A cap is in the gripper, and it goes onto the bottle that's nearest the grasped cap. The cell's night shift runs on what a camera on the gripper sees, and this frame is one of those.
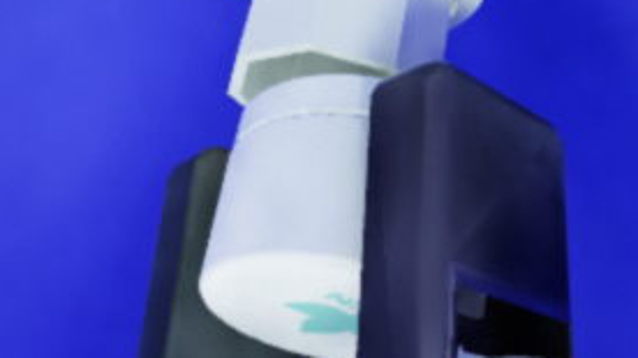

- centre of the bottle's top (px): (328, 101)
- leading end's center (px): (368, 147)
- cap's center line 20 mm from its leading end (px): (341, 314)
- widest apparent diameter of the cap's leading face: 262 px
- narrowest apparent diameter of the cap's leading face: 131 px
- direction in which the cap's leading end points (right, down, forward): [0.17, -0.82, 0.54]
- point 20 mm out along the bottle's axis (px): (293, 266)
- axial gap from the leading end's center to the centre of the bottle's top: 4.1 mm
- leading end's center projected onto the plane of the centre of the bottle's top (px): (374, 115)
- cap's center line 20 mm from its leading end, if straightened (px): (337, 319)
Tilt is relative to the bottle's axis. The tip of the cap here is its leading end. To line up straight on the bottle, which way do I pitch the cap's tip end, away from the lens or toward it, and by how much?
Toward the lens, 5°
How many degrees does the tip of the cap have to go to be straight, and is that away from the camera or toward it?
5°, toward the camera
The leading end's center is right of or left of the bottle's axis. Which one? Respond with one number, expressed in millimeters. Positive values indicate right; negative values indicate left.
5.6
